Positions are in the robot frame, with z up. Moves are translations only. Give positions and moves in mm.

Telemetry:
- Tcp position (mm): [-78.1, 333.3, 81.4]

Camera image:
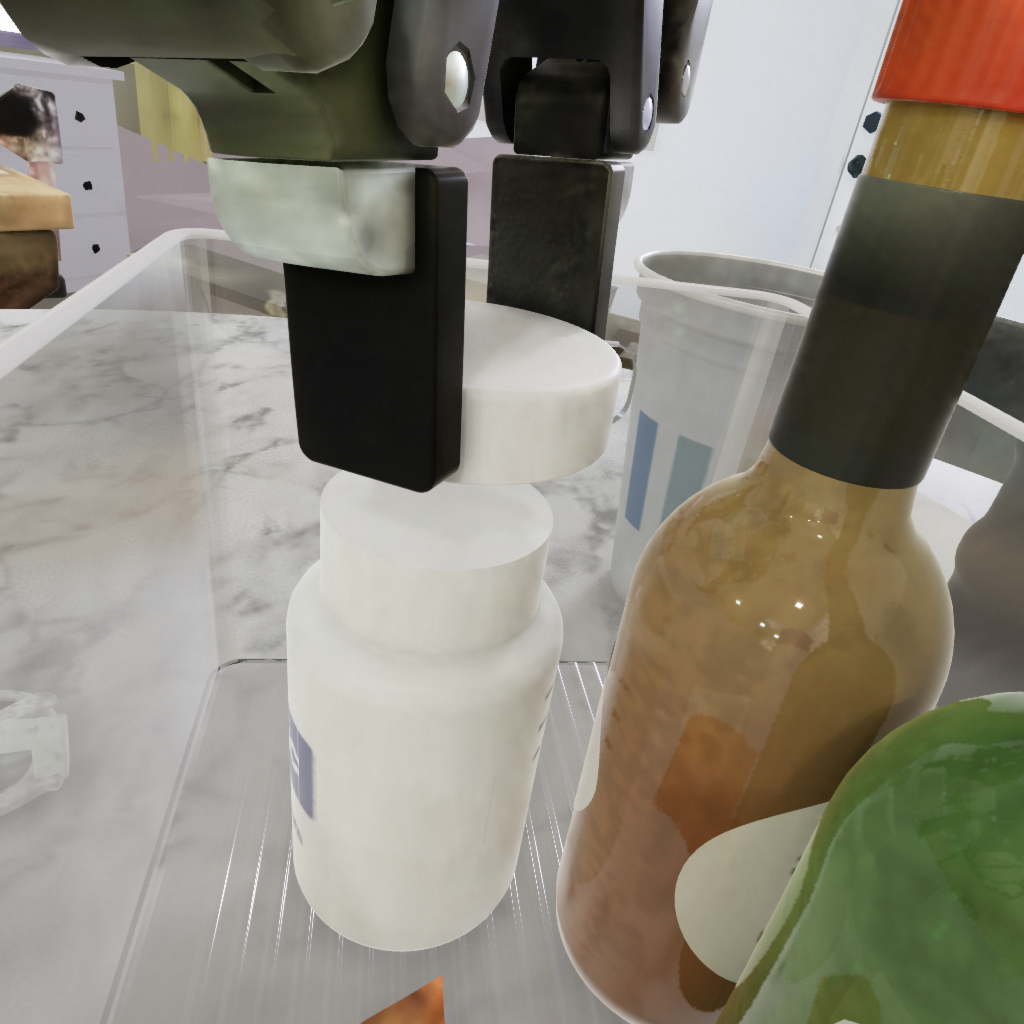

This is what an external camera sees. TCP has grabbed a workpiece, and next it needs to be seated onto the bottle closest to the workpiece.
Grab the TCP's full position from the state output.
[-78.1, 333.3, 81.4]
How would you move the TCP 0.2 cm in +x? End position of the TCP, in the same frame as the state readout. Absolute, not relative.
[-76.1, 333.3, 81.4]
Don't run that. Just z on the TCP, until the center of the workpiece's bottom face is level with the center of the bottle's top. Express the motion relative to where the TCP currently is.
[0.0, 0.0, -17.0]
